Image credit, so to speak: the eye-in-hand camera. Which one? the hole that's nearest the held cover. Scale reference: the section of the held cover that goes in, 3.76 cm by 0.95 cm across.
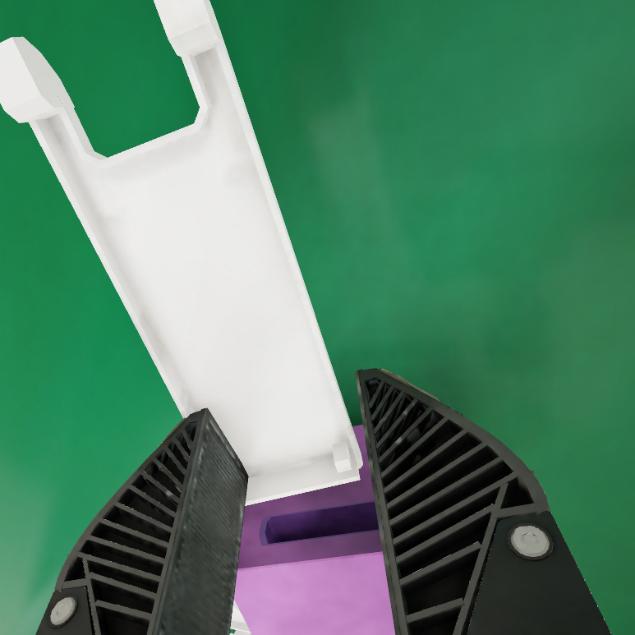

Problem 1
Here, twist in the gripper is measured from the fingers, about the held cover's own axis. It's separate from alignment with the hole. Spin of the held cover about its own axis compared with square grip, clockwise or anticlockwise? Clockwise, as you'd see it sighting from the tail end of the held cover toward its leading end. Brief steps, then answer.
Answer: Across its leading end, its midline runs from [226, 497] to [363, 465]
Square in the fingers, that would run from [226, 494] to [364, 468]
So it's rolled about 3° anticlockwise
So: Anticlockwise

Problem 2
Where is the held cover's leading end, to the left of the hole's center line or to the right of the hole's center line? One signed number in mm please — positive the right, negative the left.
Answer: -4.6

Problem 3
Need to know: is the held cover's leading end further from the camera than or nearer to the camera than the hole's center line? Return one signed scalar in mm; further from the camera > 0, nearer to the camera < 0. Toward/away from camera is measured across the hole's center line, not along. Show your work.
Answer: Leading end at [292, 481], hole at [325, 522]
Gap along the axis ≈ 26.8 mm
Pushed straight in, it lands at [321, 555]
Its miss has a component of 29.1 px nearer to the camera
Scale that way ≈ 2.59 px/mm
Offset = 29.1 / 2.59 = 11.2 mm
So: -11.2

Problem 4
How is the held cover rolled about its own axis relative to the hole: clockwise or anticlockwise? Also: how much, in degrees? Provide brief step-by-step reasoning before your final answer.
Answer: Across its leading end, its midline runs from [226, 497] to [363, 465]
Matched to the hole, that would run from [226, 493] to [364, 469]
So it's rolled about 5° anticlockwise
So: Anticlockwise, 5°

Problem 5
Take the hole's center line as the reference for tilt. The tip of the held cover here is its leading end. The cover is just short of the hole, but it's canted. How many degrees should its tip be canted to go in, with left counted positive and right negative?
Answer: +2°

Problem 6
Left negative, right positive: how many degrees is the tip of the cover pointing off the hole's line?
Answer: 2°

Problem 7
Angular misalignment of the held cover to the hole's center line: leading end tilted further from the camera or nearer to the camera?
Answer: Further

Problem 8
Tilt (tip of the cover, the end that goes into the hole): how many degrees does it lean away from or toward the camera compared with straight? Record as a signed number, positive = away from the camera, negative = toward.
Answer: 3°

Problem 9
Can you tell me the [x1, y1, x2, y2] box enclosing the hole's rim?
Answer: [265, 501, 390, 543]

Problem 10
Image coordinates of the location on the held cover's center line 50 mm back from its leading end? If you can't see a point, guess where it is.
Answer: [221, 313]

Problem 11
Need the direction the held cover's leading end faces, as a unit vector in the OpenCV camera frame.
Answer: [0.33, 0.85, 0.42]

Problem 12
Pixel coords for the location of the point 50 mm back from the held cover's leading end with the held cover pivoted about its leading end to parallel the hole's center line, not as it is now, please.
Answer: [225, 307]

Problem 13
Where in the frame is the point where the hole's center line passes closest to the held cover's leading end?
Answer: [299, 452]

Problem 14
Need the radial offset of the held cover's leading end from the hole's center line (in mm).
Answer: 12.2 mm

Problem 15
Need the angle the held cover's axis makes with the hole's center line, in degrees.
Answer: 4°
